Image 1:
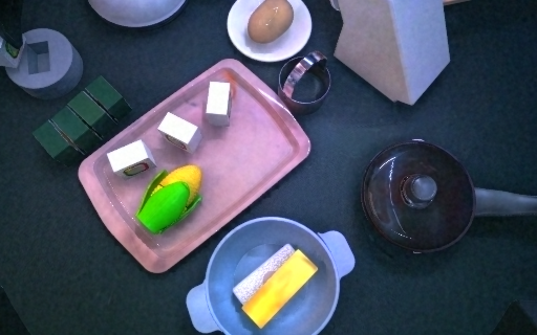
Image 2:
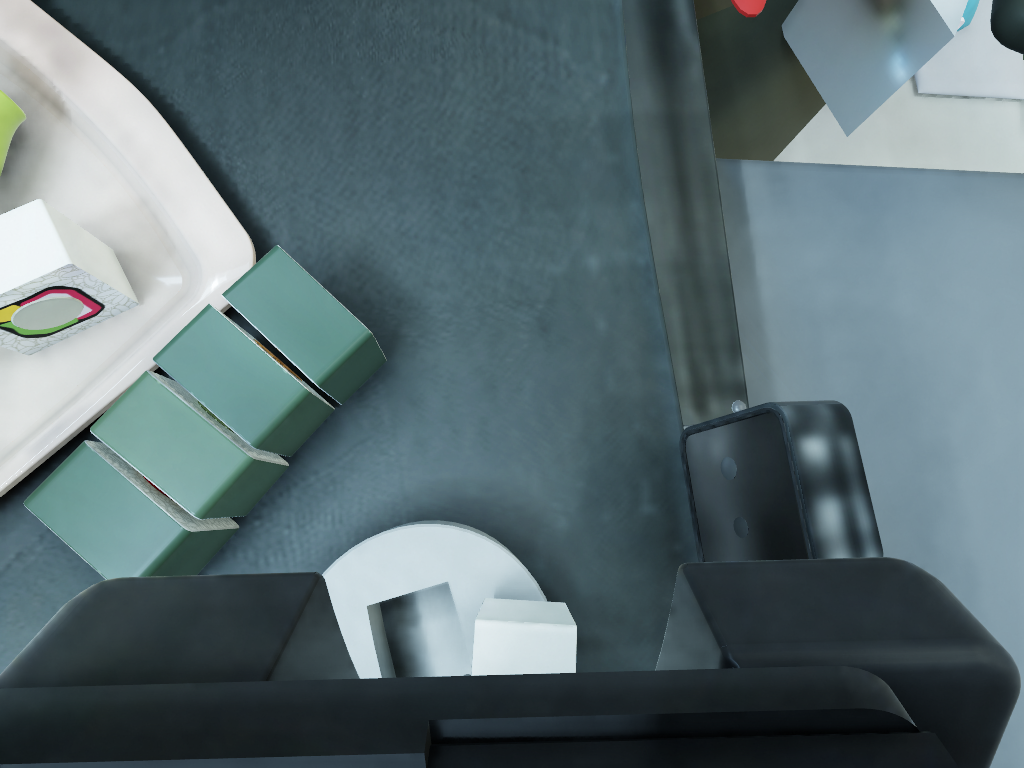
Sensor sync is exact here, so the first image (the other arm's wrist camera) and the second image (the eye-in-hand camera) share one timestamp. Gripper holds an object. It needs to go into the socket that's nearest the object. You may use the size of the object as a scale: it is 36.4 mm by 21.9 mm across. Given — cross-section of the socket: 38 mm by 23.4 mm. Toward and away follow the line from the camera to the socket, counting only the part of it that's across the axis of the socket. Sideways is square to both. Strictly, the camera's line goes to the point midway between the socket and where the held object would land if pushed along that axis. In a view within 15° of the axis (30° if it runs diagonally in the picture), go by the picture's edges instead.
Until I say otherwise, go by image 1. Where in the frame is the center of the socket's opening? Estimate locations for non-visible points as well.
[38, 57]
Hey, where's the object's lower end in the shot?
[11, 51]
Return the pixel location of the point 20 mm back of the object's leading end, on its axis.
[2, 42]
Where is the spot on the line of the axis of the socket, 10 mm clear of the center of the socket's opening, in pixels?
[33, 52]
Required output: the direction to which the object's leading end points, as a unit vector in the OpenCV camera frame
[-0.11, 0.22, 0.97]
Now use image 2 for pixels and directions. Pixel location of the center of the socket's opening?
[425, 664]
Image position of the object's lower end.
[521, 673]
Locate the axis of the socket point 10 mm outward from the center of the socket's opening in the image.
[422, 675]
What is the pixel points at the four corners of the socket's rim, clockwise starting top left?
[365, 606], [449, 580], [486, 724], [399, 753]
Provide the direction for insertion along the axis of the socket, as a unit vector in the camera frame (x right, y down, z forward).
[-0.08, 0.18, 0.98]
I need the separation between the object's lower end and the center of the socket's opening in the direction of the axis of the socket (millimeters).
7.3 mm
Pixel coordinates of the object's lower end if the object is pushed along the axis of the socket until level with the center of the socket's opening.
[518, 666]
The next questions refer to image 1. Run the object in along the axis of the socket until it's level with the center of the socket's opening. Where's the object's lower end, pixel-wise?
[15, 55]
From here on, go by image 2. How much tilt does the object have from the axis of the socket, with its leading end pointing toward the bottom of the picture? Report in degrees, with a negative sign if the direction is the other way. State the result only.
+2
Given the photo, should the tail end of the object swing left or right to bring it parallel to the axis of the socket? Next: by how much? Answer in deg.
Right, 5 deg
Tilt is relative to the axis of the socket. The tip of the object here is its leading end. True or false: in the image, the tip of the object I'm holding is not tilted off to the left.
True
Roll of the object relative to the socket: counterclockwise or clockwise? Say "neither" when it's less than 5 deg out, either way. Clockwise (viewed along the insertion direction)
Clockwise
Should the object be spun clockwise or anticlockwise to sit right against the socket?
anticlockwise
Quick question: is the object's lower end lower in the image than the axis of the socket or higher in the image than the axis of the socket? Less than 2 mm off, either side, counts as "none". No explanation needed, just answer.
none
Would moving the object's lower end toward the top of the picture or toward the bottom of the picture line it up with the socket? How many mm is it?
Up, 0.9 mm
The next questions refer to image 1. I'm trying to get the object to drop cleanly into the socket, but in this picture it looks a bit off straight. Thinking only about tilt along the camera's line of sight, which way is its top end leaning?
Toward the camera
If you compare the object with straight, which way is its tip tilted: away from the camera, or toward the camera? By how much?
Away from the camera, 5 degrees
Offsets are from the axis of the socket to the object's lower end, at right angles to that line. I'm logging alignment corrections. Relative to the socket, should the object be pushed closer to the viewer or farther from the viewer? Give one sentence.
It should be pushed closer to the viewer.
